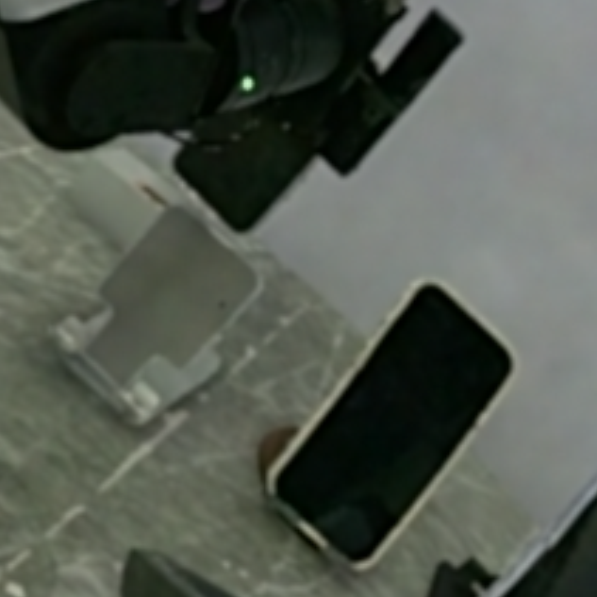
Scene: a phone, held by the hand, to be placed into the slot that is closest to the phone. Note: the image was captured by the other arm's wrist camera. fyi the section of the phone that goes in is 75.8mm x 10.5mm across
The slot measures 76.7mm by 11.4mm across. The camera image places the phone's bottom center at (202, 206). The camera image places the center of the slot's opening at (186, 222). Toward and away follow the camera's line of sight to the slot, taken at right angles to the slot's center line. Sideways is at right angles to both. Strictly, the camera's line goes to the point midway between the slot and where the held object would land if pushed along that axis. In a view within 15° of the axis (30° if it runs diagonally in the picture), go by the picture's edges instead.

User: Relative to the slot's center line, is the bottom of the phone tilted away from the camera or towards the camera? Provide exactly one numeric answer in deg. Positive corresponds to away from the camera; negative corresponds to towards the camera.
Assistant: +1
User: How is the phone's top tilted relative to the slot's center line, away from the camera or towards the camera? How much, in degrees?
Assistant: 1 deg towards
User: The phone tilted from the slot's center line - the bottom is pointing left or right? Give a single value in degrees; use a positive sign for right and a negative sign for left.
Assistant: -5
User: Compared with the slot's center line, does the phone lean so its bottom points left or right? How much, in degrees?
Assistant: 5 deg left
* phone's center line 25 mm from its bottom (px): (225, 179)
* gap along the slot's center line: 16 mm
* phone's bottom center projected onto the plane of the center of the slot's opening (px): (190, 224)
